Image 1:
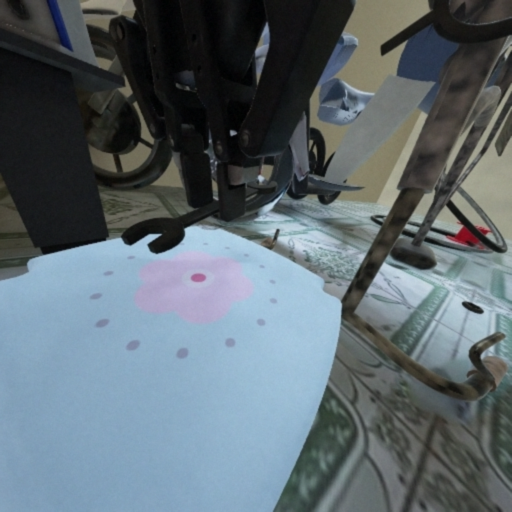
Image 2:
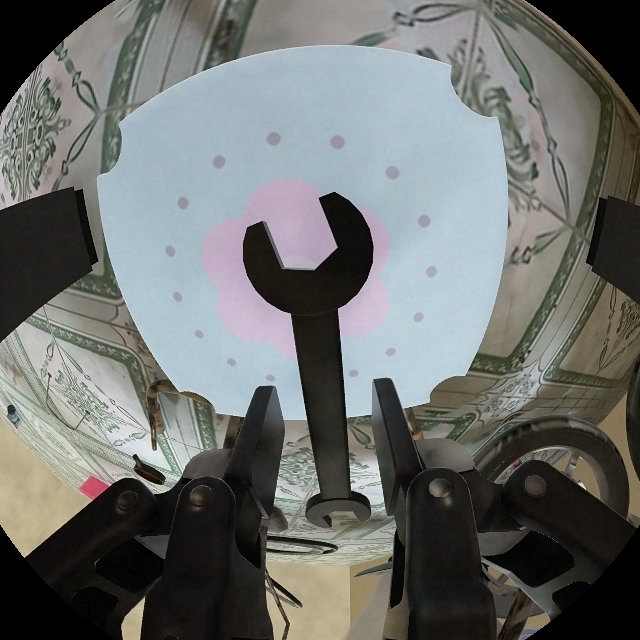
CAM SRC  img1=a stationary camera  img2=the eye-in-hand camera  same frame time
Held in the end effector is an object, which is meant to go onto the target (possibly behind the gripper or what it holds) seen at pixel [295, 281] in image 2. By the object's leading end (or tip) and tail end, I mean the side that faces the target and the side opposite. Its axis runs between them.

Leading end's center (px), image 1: [220, 208]
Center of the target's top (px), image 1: [198, 277]
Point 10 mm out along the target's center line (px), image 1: [198, 267]
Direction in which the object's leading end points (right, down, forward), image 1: [-0.01, 0.77, 0.64]
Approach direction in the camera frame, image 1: [-0.18, 0.87, 0.47]
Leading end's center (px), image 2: [330, 418]
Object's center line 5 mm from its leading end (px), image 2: [330, 427]
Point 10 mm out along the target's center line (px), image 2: [293, 291]
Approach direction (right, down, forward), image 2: [0.02, -0.53, 0.85]
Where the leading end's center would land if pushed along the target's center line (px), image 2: [329, 335]
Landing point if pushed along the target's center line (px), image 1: [216, 259]
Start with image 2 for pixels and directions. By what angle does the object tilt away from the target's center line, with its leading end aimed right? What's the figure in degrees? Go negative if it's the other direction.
2
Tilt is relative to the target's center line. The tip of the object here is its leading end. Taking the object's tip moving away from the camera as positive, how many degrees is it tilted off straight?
15°
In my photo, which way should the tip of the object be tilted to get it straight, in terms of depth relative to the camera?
Toward the camera
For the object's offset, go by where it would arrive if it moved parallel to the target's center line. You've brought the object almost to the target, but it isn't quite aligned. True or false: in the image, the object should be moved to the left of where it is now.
True
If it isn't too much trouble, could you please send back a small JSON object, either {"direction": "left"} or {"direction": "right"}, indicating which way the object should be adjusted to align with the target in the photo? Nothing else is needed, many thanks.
{"direction": "left"}
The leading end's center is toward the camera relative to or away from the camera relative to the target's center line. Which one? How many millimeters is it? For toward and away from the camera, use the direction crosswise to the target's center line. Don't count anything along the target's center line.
Away, 27.0 mm
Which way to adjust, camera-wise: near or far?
Near.
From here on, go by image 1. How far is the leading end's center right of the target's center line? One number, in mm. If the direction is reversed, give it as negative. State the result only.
14.0
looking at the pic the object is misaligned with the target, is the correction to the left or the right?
to the left
